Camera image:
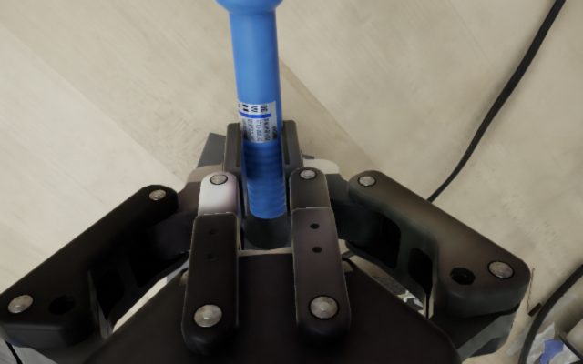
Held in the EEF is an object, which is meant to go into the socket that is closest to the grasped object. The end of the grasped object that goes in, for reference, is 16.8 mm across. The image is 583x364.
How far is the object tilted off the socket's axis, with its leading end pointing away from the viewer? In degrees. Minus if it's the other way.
-8.7
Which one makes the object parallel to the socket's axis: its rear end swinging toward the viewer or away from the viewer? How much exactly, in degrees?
8.7° toward
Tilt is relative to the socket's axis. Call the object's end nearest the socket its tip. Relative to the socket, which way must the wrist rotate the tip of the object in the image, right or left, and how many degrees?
Left, 15.8 degrees
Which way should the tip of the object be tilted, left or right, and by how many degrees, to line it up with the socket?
Left, 15.8 degrees
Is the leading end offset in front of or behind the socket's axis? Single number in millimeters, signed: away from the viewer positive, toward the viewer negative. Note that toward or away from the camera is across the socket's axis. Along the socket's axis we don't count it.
7.7
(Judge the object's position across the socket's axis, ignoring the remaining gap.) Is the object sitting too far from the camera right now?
Yes
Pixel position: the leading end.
(268, 207)
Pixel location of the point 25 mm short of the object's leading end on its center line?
(264, 159)
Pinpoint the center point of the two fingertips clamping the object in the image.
(263, 143)
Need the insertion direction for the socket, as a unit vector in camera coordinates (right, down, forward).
[-0.21, 0.69, 0.69]
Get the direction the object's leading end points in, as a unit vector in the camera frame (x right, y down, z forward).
[0.04, 0.83, 0.56]
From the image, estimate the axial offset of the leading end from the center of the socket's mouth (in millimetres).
5.6
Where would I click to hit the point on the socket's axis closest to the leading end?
(269, 221)
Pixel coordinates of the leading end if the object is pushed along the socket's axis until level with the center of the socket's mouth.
(266, 215)
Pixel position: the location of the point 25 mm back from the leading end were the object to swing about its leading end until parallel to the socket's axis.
(279, 167)
